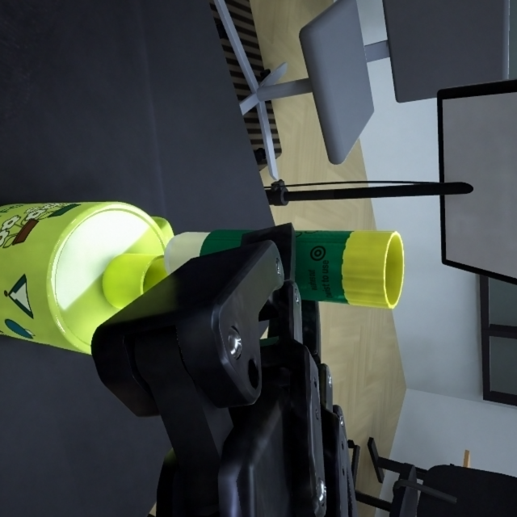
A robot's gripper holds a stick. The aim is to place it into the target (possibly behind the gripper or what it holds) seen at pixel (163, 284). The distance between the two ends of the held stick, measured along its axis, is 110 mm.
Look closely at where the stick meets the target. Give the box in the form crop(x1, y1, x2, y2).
crop(60, 100, 350, 390)
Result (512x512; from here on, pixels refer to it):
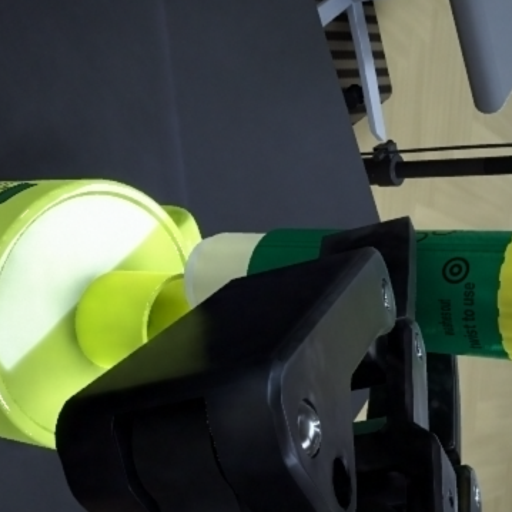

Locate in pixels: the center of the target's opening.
(182, 326)

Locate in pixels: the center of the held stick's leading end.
(212, 278)

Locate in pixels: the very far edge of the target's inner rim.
(214, 327)

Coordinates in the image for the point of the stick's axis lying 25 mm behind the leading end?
(280, 282)

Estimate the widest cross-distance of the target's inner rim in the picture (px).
95

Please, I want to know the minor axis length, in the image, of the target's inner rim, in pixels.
67

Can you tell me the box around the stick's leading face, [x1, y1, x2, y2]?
[181, 236, 239, 320]

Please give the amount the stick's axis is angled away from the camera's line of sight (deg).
48

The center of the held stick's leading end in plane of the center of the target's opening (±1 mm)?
No

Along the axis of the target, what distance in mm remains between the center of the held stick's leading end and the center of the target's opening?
5.5 mm

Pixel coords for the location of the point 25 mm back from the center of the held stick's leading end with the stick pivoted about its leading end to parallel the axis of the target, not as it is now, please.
(280, 282)

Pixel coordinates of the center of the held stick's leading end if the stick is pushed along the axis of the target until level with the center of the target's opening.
(197, 278)

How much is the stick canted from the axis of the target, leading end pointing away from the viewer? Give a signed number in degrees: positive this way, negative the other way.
0

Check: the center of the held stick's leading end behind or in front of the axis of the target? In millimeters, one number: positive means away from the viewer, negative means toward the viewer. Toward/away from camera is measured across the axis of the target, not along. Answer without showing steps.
4.9

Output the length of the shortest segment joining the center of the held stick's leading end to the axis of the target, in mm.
15.2
